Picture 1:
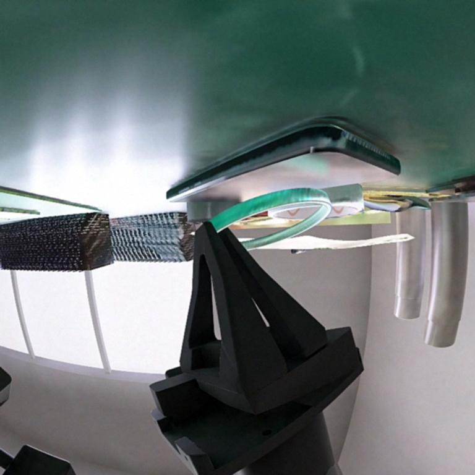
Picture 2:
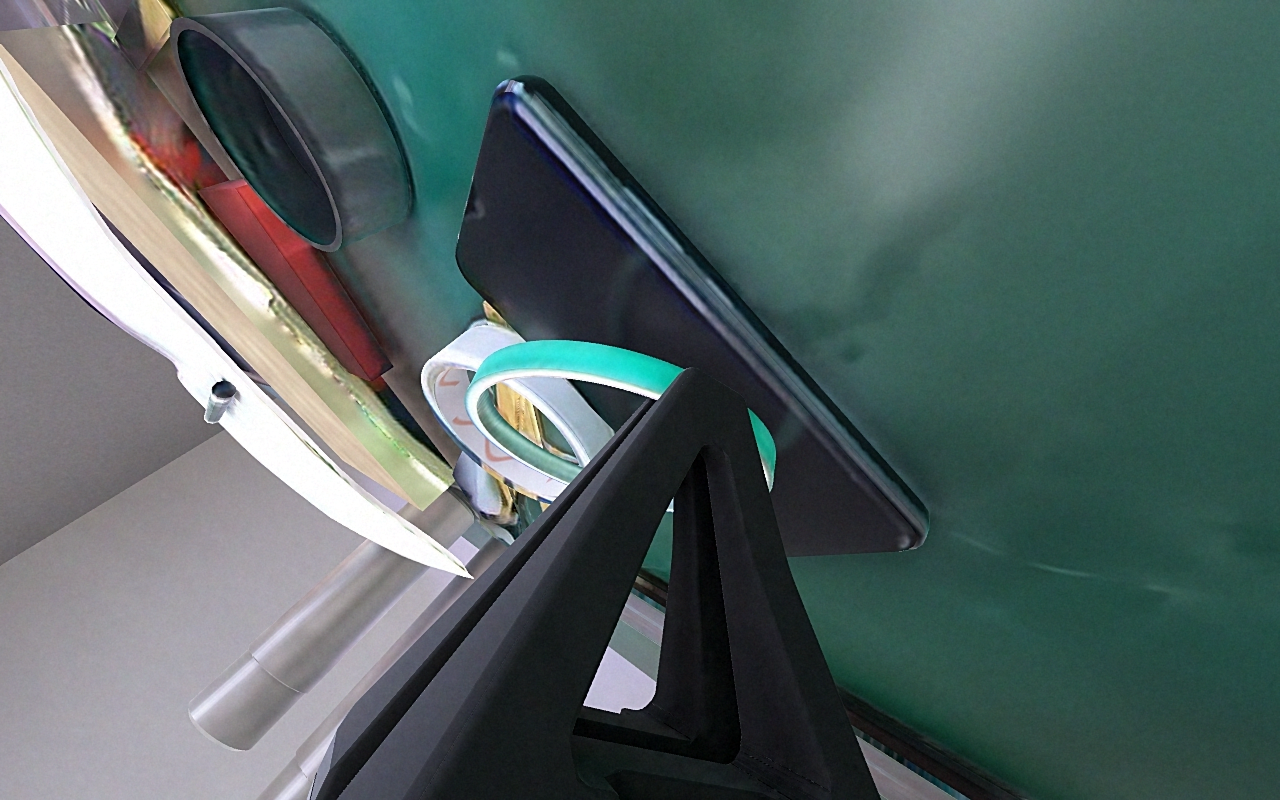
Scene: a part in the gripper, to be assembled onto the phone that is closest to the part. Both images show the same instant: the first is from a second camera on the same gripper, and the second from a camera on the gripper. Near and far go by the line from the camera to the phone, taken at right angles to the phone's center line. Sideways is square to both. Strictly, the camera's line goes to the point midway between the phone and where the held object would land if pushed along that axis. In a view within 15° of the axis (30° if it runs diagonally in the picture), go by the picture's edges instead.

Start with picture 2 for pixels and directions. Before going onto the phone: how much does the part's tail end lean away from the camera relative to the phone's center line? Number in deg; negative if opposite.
5
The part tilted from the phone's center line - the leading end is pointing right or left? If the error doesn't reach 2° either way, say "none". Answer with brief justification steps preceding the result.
Leading end at [621, 435]
10 mm back along its center line: [611, 468]
If it were straight, that would be at [600, 460]
The difference has a component of 13.7 px right
At about 3.76 px/mm, that's 13.7 / 3.76 = 3.6 mm
Its tail end leans asin(3.6 / 10) = 21° that way, so its leading end points left
=> left
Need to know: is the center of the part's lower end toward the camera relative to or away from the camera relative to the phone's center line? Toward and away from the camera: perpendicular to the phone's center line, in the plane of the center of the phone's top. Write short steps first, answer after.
Picture 2: leading end at [621, 435], phone at [656, 387]
Picture 1: leading end at [264, 221], phone at [260, 189]
Let g be the gap along the axis, d the offset away from picture 2's camera, and s the offset to the right in picture 2
s ≈ 1.3 mm
In picture 2 it looks 16.5 mm out along the axis: 0.79 g + 0.61 d = 16.5
In picture 1 it looks 1.5 mm across the axis (right is positive): 0.87 d + 0.5 s = 1.5
Solving: g = 20.1 mm, d = 1.0 mm
=> away
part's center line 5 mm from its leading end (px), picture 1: [267, 228]
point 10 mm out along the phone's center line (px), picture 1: [261, 205]
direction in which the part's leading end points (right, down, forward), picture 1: [-0.26, -0.93, 0.26]
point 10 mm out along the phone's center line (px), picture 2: [638, 408]
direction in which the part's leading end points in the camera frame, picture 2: [0.25, -0.84, 0.48]
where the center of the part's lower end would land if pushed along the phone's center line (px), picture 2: [658, 391]
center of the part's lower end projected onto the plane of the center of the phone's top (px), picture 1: [263, 188]
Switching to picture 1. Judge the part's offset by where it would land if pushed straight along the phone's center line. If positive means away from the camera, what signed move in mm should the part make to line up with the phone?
+0.7 mm
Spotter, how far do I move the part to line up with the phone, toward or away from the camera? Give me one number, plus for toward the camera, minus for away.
-0.7 mm
